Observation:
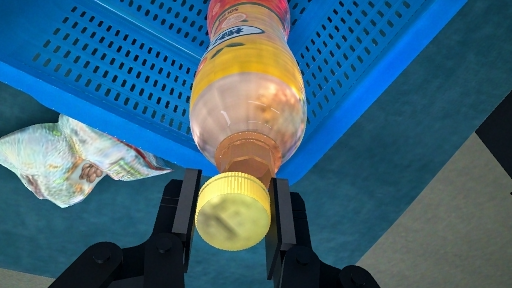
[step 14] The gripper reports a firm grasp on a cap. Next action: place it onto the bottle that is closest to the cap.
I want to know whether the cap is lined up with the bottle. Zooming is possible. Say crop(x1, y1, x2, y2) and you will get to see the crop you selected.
crop(140, 100, 290, 250)
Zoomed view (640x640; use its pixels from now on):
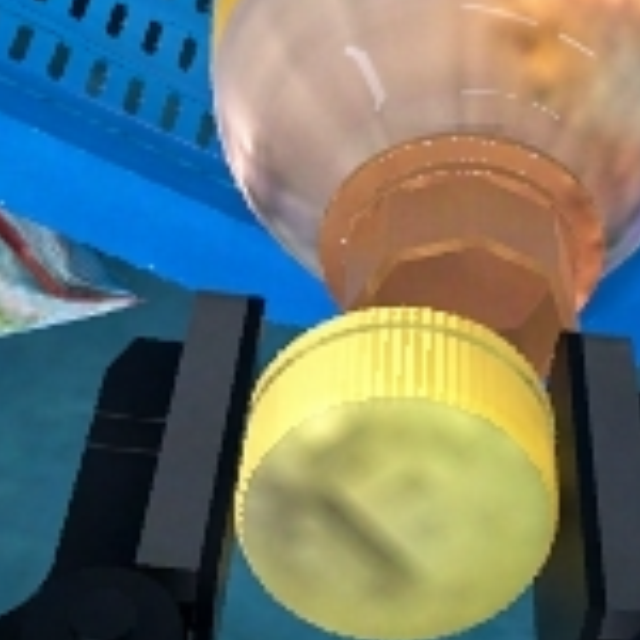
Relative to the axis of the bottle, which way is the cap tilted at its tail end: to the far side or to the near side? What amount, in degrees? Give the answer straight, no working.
Near side, 9°
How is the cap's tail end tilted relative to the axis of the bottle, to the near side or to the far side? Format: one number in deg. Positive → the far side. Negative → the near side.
-9
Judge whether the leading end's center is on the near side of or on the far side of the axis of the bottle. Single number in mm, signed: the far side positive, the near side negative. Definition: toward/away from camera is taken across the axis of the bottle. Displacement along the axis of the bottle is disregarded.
0
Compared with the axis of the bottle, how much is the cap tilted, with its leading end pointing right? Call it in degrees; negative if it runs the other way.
0
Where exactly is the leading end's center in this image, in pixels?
(400, 436)
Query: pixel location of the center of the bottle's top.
(461, 327)
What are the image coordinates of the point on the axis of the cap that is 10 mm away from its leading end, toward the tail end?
(399, 500)
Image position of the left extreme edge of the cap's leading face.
(244, 437)
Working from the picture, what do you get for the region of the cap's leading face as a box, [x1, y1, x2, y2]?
[244, 304, 554, 558]
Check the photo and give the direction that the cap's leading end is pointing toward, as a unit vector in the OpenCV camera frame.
[-0.04, -0.47, 0.88]
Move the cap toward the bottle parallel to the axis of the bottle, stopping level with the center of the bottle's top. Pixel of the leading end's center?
(402, 329)
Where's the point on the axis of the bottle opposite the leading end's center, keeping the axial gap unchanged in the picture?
(463, 434)
